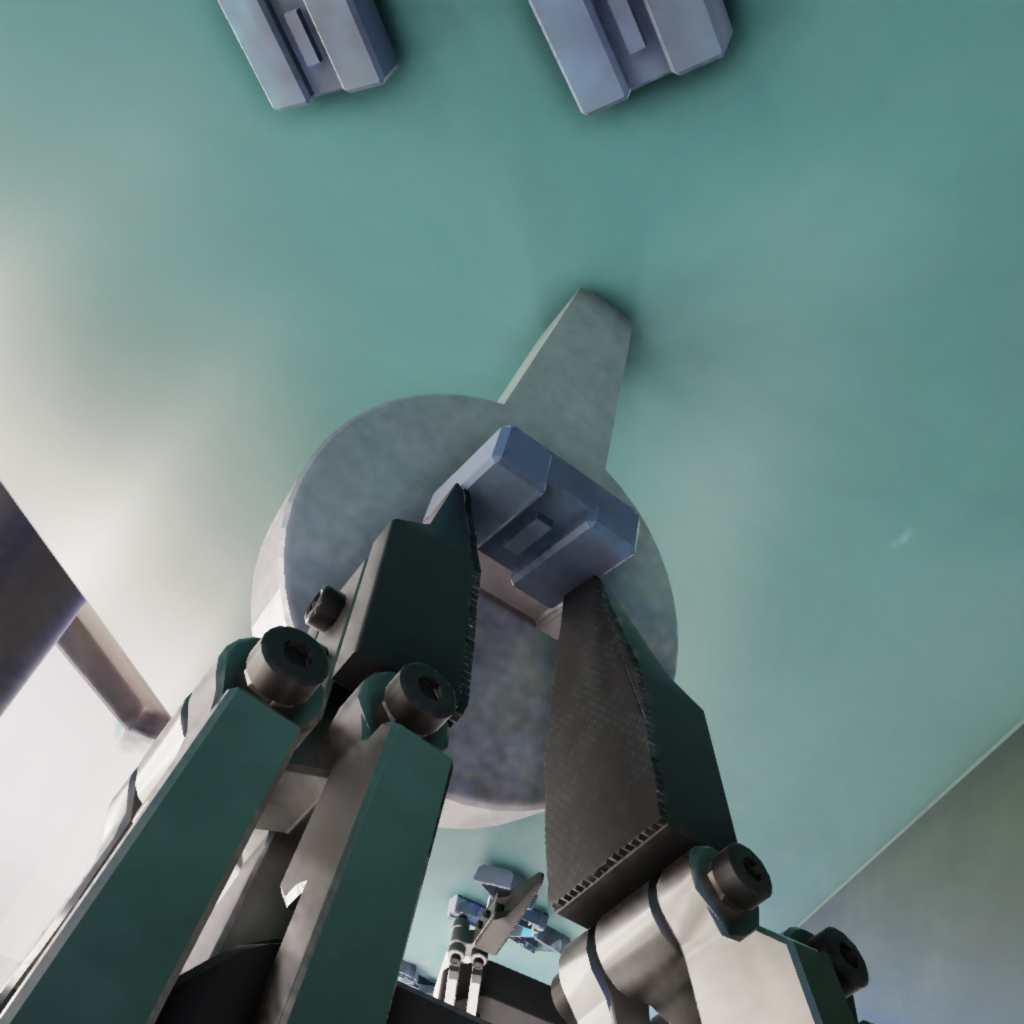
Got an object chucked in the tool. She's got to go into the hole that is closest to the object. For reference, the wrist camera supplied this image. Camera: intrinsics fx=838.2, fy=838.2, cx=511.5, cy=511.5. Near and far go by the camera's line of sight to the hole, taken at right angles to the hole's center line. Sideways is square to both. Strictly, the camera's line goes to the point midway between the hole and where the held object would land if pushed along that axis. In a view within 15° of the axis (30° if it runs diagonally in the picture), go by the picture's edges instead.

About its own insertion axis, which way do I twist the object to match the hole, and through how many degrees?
Clockwise, through 1.9 degrees.
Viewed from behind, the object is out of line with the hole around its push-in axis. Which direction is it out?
Counterclockwise
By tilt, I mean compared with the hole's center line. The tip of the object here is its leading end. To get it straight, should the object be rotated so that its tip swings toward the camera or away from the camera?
Away from the camera
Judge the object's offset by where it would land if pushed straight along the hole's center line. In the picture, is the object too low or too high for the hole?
It's too high in the picture.
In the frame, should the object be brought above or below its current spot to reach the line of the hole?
Below
